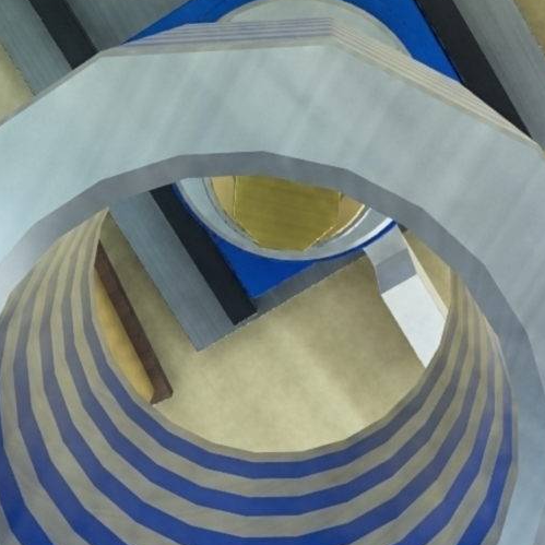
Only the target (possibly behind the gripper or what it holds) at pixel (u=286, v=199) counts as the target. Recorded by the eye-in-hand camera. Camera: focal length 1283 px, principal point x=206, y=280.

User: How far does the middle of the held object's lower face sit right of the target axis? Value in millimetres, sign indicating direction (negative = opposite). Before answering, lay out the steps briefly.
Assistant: Leading end at x=270, y=280, target at x=286, y=199
Gap along the axis ≈ 23.0 mm
Pushed straight on, it lands at x=277, y=234
Its miss has a component of 8.4 px left
Scale that way ≈ 9.35 px/mm
Offset = 8.4 / 9.35 = 0.9 mm
Answer: -0.9
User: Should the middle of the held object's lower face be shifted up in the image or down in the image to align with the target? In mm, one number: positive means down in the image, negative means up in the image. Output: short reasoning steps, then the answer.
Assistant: Leading end at x=270, y=280, target at x=286, y=199
Gap along the axis ≈ 23.0 mm
Pushed straight on, it lands at x=277, y=234
Its miss has a component of 35.1 px down in the image
Scale that way ≈ 9.21 px/mm
Offset = 35.1 / 9.21 = 3.8 mm
Answer: -3.8
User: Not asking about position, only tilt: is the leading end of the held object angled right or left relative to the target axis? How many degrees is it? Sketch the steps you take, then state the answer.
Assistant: Leading end at x=270, y=280
30 mm back along its center line: x=252, y=381
If it were straight, that would be at x=256, y=376
The difference has a component of 4.6 px left
At about 14.86 px/mm, that's 4.6 / 14.86 = 0.3 mm
Its back end leans asin(0.3 / 30) = 1° that way, so its leading end points right
Answer: 1° right
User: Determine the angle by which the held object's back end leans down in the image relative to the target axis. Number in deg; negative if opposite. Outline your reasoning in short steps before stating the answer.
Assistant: Leading end at x=270, y=280
30 mm back along its center line: x=252, y=381
If it were straight, that would be at x=256, y=376
The difference has a component of 5.5 px down in the image
At about 14.27 px/mm, that's 5.5 / 14.27 = 0.4 mm
Its back end leans asin(0.4 / 30) = 1° that way, so its leading end points up in the image
Answer: 1
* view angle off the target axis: 9°
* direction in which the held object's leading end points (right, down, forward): [0.09, -0.23, 0.97]
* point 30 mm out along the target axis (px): x=279, y=254
